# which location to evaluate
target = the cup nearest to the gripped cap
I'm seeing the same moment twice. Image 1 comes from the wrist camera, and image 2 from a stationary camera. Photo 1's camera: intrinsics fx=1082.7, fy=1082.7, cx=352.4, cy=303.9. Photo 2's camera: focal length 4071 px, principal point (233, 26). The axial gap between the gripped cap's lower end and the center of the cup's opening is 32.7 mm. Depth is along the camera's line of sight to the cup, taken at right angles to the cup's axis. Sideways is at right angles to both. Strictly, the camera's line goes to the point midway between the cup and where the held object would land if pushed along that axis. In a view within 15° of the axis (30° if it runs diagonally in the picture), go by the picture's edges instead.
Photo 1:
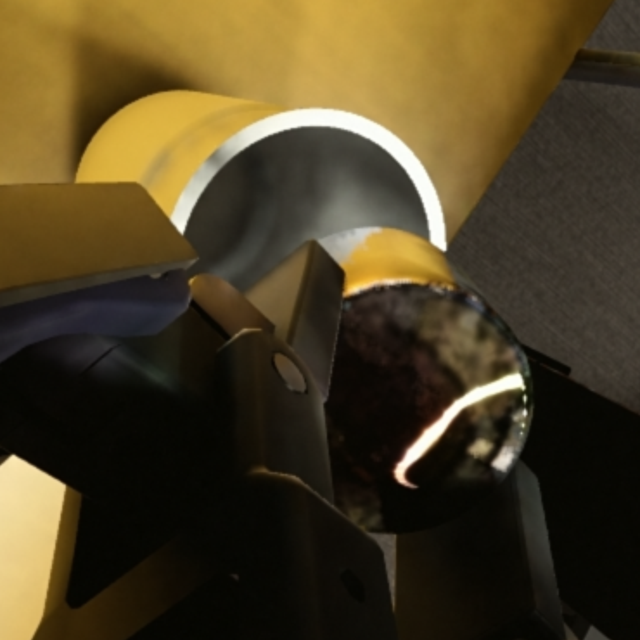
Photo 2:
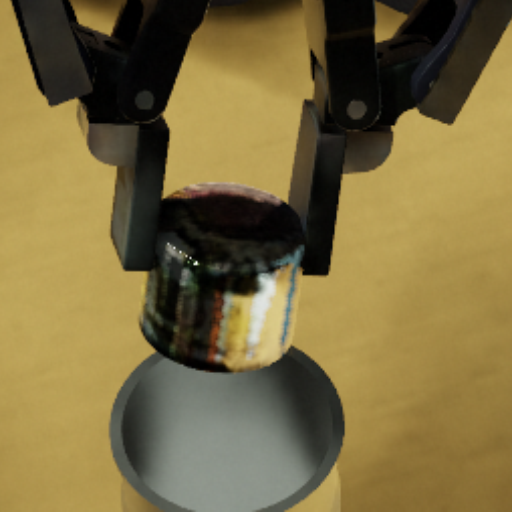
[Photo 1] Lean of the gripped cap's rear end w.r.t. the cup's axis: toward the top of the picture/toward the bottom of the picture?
down
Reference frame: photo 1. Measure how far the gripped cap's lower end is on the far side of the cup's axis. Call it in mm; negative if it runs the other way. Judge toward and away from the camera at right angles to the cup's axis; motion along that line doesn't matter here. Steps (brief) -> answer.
Photo 1: leading end at (369, 339), cup at (309, 264)
Photo 2: leading end at (215, 327), cup at (226, 427)
Let g be the gap along the axis, d the offset away from photo 1's camera, and s the offset downward in photo 1
s ≈ 6.3 mm
In photo 1 it looks 13.9 mm out along the axis: 0.46 g + 0.89 d - 0.03 s = 13.9
In photo 2 it looks 24.0 mm out along the axis: 0.58 g - 0.3 d + 0.76 s = 24.0
Solving: g = 32.6 mm, d = -1.0 mm
So: -1.0
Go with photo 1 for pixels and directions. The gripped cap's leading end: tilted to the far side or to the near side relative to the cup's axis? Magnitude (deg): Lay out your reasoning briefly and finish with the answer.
Leading end at (369, 339)
30 mm back along its center line: (399, 418)
If it were straight, that would be at (469, 399)
The difference has a component of 44.5 px to the near side
At about 5.96 px/mm, that's 44.5 / 5.96 = 7.5 mm
Its rear end leans asin(7.5 / 30) = 14° that way, so its leading end points to the far side
So: 14 degrees to the far side
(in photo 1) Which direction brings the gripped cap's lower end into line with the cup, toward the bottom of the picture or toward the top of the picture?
up
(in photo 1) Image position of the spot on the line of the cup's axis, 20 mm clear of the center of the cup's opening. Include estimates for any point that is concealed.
(357, 289)
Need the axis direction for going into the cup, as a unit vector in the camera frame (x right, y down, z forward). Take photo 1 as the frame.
[-0.44, -0.24, 0.86]
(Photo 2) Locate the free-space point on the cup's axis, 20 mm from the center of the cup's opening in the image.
(224, 379)
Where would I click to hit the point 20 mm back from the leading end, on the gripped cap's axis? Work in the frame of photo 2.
(224, 258)
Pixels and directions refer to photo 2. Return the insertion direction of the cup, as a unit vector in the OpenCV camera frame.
[0.03, 0.65, 0.76]
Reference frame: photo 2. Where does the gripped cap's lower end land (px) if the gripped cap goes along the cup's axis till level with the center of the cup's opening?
(220, 407)
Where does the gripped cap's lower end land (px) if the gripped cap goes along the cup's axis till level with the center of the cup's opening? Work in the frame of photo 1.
(288, 291)
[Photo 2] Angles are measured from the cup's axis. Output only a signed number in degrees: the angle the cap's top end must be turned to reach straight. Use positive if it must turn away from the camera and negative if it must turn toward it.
-18
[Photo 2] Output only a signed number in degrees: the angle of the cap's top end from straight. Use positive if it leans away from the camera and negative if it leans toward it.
18
